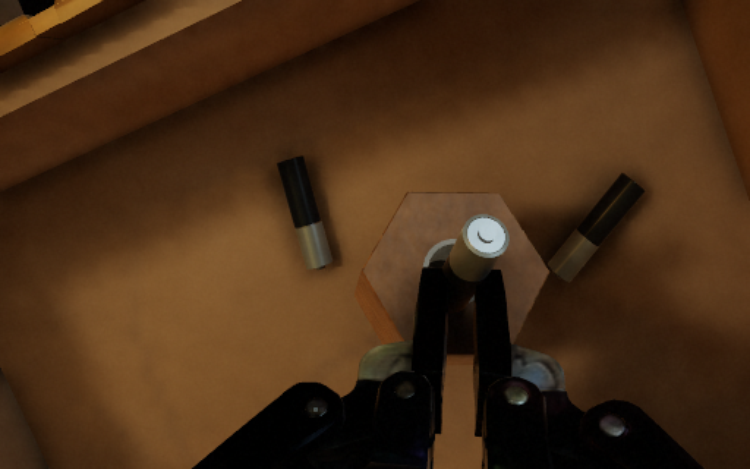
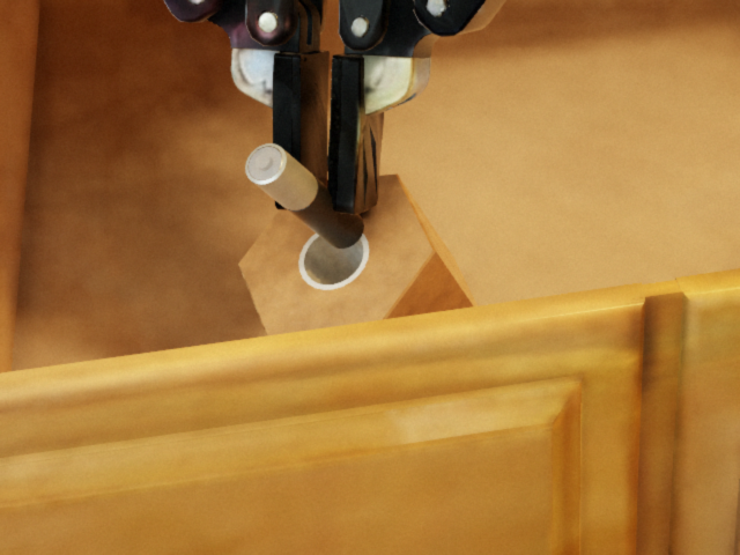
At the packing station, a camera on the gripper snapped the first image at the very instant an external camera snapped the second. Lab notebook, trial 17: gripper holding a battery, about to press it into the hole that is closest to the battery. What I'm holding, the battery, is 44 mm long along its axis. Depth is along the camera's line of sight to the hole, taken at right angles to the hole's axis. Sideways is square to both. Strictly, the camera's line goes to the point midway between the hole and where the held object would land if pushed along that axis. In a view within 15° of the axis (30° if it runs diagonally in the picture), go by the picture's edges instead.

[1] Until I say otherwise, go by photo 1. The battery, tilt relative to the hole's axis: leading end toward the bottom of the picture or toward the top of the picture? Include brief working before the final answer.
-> Leading end at (449, 295)
30 mm back along its center line: (473, 256)
If it were straight, that would be at (471, 275)
The difference has a component of 19.4 px toward the top of the picture
At about 4.16 px/mm, that's 19.4 / 4.16 = 4.7 mm
Its back end leans asin(4.7 / 30) = 9° that way, so its leading end points toward the bottom of the picture
So: down

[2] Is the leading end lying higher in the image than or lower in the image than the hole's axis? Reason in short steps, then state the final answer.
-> Leading end at (449, 295), hole at (456, 271)
Gap along the axis ≈ 0.7 mm
Pushed straight in, it lands at (449, 295)
Its miss has a component of 24.8 px toward the bottom of the picture
Scale that way ≈ 3.56 px/mm
Offset = 24.8 / 3.56 = 7.0 mm
So: lower

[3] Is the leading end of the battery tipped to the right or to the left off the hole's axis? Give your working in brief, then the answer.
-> Leading end at (449, 295)
30 mm back along its center line: (473, 256)
If it were straight, that would be at (471, 275)
The difference has a component of 3.5 px to the right
At about 4.18 px/mm, that's 3.5 / 4.18 = 0.8 mm
Its back end leans asin(0.8 / 30) = 2° that way, so its leading end points to the left
So: left
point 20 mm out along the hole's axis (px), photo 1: (471, 256)
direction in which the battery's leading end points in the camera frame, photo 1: [-0.10, 0.39, 0.92]
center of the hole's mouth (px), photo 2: (333, 256)
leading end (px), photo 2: (345, 230)
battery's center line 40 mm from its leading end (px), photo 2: (270, 166)
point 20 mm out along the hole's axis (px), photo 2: (300, 215)
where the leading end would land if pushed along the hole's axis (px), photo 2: (346, 231)
